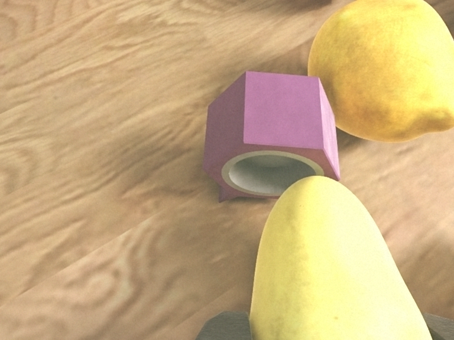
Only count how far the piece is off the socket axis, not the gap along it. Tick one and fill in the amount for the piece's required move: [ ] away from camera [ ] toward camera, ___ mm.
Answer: Away from camera, 1.8 mm
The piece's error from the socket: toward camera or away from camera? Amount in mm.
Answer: Toward camera, 1.8 mm.
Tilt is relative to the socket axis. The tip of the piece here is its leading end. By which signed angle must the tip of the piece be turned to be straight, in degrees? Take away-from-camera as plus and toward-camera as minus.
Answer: +3°
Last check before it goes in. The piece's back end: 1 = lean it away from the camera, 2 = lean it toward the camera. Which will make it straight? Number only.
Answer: 2
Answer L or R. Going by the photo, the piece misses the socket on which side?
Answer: R
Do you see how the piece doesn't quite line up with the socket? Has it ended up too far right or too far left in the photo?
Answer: It's ended up too far right.
